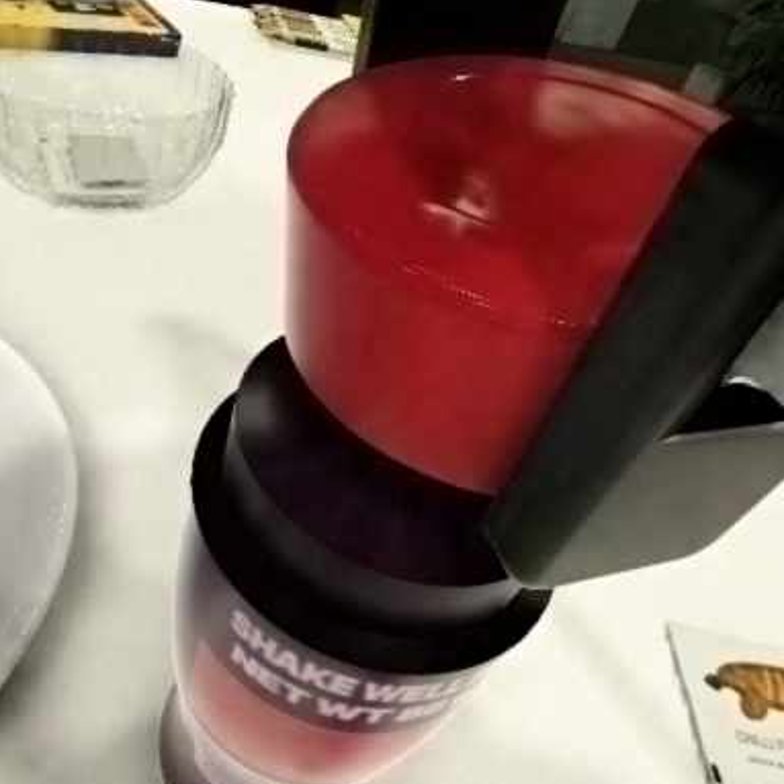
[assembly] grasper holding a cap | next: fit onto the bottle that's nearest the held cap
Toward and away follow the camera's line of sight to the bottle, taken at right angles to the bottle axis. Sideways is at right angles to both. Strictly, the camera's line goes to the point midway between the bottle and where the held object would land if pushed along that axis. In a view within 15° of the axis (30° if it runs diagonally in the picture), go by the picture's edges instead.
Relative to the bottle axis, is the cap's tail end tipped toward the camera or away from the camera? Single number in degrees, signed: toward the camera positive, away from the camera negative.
8.4

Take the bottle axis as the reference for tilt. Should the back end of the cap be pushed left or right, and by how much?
Right, 7.0°

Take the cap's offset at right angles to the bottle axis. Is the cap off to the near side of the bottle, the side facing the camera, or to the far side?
far

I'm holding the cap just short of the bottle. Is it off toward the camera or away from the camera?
It's off away from the camera.
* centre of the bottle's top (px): (408, 427)
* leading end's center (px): (499, 319)
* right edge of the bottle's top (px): (574, 510)
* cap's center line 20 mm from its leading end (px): (557, 153)
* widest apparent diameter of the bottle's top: 356 px
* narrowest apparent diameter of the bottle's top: 241 px
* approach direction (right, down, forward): [-0.23, 0.71, 0.66]
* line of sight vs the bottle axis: 48.1°
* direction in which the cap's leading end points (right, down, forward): [-0.06, 0.68, 0.73]
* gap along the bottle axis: 14.1 mm
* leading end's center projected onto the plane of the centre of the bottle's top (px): (454, 406)
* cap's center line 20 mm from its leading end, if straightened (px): (588, 151)
